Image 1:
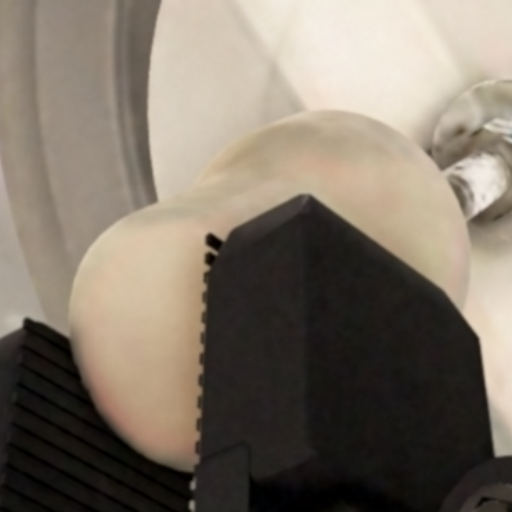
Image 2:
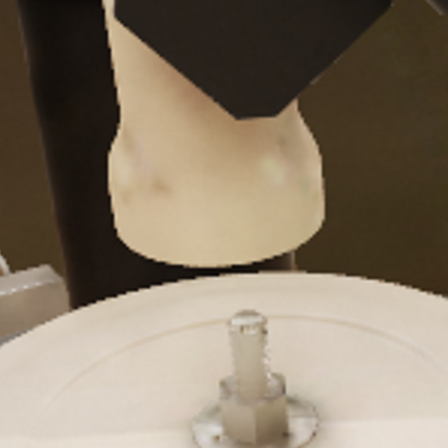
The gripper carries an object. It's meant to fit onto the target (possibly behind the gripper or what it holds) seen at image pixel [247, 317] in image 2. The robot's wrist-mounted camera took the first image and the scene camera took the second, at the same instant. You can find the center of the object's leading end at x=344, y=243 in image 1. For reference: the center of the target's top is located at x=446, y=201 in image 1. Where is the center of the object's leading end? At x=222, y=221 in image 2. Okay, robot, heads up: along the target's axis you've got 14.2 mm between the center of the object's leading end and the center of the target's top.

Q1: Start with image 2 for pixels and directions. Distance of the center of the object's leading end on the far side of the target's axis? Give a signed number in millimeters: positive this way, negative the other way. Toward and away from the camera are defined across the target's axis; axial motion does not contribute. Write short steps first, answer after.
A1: Image 2: leading end at x=222, y=221, target at x=247, y=317
Image 1: leading end at x=344, y=243, target at x=446, y=201
Let g be the gap along the axis, d the offset away from image 2's camera, and s the offset to the right in image 2
s ≈ -1.7 mm
In image 2 it looks 10.8 mm out along the axis: 0.86 g + 0.51 d = 10.8
In image 1 it looks 8.8 mm out along the axis: 0.44 g - 0.9 d = 8.8
Solving: g = 14.2 mm, d = -2.8 mm
=> -2.8
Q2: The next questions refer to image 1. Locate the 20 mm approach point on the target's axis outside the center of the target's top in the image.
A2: x=350, y=265
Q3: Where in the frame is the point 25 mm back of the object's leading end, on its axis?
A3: x=184, y=337
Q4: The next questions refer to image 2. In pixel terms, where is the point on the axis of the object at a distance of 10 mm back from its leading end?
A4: x=213, y=136
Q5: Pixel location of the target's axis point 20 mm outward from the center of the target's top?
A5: x=233, y=162
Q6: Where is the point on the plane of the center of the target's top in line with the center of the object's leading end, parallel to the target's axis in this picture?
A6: x=233, y=330
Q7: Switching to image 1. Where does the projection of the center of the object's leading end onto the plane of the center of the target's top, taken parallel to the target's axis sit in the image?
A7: x=412, y=200
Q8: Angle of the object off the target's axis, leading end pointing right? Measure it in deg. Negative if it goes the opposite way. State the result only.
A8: 0
